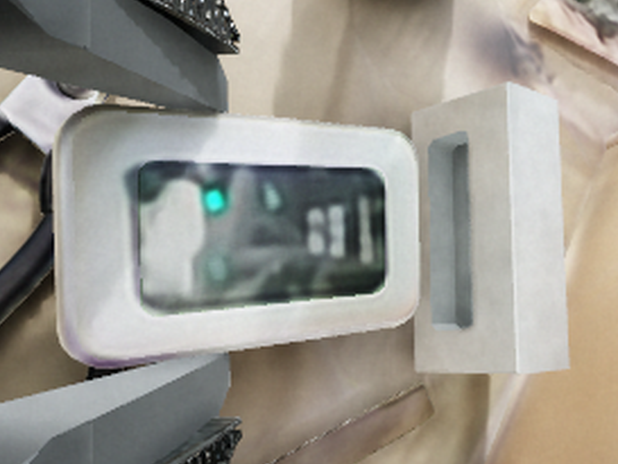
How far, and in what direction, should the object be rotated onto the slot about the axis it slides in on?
7 degrees counterclockwise
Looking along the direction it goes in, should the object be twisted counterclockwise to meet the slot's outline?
Yes.
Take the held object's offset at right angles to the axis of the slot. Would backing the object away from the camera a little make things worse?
Yes
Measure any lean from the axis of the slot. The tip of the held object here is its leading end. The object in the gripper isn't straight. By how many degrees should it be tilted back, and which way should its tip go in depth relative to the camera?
8°, tip away from the camera
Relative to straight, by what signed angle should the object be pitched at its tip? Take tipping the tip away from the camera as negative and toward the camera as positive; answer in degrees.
-8°
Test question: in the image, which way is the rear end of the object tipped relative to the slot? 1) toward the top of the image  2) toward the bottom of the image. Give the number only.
2
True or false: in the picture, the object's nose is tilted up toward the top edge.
True
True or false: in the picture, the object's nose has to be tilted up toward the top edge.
False
